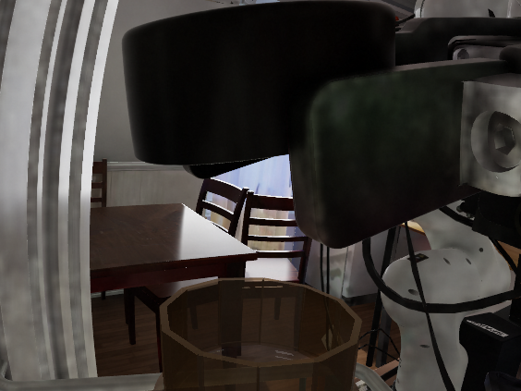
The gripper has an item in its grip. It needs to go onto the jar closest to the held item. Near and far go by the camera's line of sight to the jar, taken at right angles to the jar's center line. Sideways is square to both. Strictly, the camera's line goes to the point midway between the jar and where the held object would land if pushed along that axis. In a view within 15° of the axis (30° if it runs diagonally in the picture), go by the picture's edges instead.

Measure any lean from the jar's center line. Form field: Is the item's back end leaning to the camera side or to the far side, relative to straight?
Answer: The back end leans 8° to the camera side.
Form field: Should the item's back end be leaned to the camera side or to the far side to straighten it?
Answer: The back end should be leaned 8° to the far side.
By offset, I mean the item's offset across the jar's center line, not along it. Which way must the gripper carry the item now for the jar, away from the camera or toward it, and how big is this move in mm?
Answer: Toward the camera, 1.4 mm.
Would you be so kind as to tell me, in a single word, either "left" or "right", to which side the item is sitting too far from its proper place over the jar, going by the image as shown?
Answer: left
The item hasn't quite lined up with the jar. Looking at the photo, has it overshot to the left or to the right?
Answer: It has overshot to the left.
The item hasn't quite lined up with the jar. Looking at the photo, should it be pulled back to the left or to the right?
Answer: It should be pulled back to the right.
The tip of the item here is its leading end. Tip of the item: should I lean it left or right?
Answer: Left.
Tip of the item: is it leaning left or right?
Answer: Right.
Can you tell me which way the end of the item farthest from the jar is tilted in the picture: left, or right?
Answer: Left
